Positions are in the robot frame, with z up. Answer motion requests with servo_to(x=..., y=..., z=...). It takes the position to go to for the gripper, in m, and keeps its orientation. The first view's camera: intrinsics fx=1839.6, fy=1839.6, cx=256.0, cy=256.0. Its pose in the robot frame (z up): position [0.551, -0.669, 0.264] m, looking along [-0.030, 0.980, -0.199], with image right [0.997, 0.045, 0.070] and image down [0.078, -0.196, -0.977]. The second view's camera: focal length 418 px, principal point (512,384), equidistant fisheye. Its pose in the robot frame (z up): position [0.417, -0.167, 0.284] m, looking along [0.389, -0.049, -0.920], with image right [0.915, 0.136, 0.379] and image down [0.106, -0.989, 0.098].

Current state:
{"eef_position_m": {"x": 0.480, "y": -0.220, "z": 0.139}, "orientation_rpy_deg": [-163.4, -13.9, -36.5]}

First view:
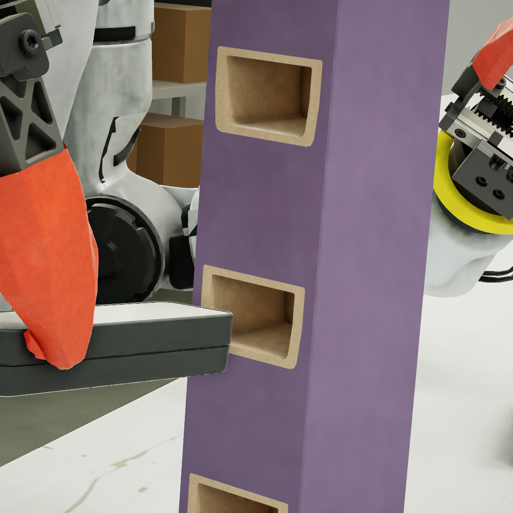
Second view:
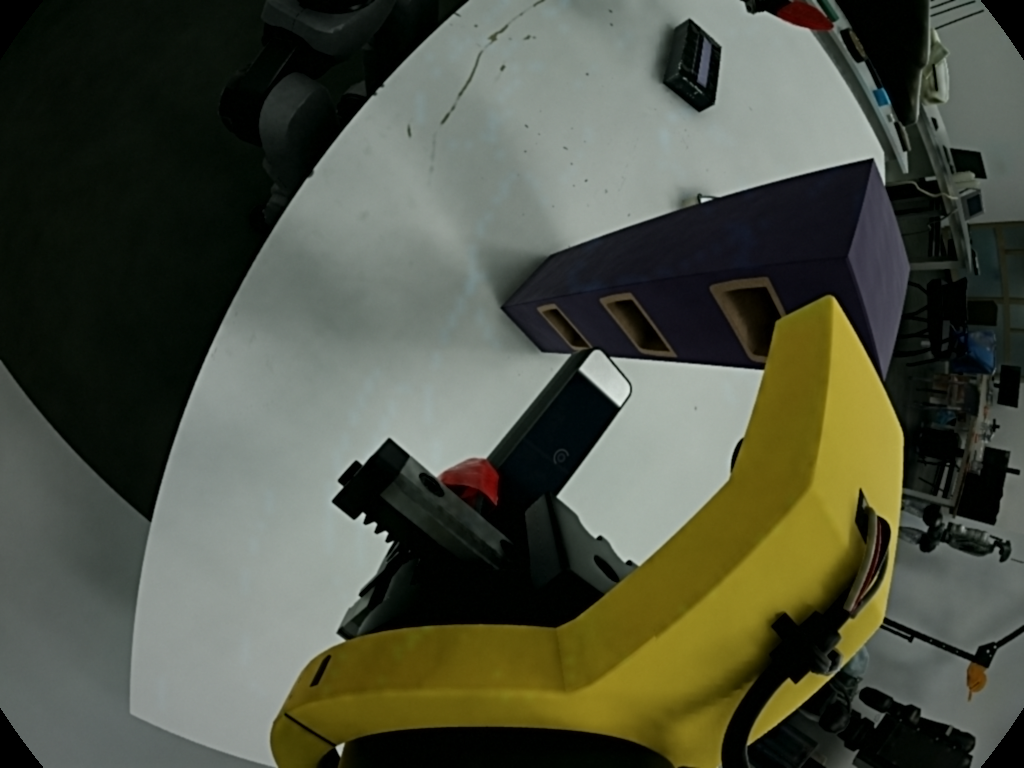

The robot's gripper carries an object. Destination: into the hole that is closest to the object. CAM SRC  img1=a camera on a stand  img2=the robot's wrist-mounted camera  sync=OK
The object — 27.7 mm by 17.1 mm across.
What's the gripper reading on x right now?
0.480 m
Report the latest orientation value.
[-163.4, -13.9, -36.5]
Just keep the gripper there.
servo_to(x=0.480, y=-0.220, z=0.139)
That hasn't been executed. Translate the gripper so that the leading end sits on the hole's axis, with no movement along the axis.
servo_to(x=0.479, y=-0.219, z=0.141)
